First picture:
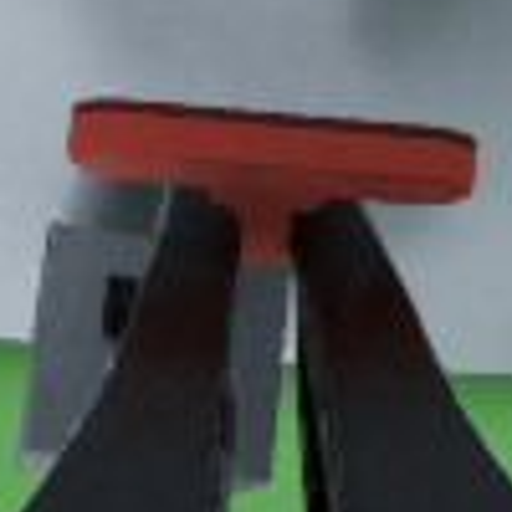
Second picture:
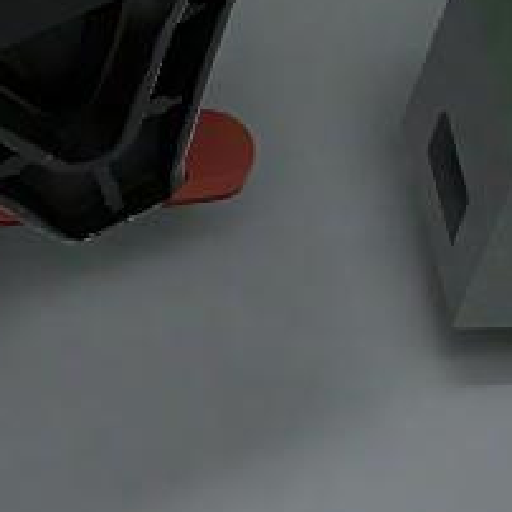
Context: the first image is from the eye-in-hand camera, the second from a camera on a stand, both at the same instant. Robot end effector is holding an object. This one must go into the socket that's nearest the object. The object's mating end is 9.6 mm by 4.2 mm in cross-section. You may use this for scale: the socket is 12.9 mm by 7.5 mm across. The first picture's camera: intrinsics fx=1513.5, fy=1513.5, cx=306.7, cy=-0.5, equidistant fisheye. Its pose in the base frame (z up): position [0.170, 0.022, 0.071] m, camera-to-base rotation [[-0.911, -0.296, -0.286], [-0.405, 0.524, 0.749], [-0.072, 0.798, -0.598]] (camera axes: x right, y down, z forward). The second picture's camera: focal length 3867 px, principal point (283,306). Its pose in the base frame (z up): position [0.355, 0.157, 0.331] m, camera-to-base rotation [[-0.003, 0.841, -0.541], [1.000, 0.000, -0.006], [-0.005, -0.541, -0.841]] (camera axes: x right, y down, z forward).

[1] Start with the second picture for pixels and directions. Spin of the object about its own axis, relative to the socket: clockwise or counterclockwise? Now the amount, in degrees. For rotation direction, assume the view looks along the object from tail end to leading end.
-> counterclockwise, 0.6°

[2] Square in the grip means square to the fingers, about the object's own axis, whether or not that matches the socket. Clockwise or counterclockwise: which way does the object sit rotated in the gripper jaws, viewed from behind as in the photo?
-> Clockwise

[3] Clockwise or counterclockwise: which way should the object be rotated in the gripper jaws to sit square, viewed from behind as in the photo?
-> Counterclockwise

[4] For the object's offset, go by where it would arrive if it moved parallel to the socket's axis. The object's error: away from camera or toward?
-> Away from the camera.

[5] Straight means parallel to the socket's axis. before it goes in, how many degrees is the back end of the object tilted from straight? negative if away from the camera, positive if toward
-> +9.0°

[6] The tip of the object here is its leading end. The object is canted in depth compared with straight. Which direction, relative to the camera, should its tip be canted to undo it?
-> Toward the camera

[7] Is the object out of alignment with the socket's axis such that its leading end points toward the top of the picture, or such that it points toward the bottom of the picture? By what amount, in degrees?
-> up, 6.0°

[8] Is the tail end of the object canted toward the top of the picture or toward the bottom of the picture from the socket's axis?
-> down

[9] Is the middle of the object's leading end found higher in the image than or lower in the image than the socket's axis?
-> higher

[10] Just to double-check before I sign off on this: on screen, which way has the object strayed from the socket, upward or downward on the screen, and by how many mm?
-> Upward, 3 mm
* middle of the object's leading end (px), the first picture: (263,246)
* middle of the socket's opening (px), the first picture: (160,314)
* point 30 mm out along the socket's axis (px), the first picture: (201,259)
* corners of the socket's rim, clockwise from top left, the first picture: (108,273), (220,289), (213,354), (99,338)
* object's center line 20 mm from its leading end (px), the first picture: (265,206)
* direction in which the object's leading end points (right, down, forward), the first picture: [-0.03, 0.34, 0.94]
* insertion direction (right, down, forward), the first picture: [-0.22, 0.37, 0.90]
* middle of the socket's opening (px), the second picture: (448,175)
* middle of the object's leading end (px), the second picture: (249,148)
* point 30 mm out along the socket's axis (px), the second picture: (168,177)
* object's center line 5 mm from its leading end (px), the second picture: (206,153)
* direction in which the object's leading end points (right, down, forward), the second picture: [0.90, -0.13, 0.42]
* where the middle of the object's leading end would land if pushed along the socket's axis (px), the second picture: (422,147)
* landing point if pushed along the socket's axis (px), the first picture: (231,282)

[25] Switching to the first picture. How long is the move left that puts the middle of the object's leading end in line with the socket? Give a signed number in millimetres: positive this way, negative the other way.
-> +8

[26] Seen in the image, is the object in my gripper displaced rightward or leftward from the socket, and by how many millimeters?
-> Rightward, 8 mm

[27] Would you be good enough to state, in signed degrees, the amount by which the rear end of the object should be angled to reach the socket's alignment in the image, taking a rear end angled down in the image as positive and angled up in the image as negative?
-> -2.4°

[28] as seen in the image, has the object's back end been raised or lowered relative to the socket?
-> it's been lowered.
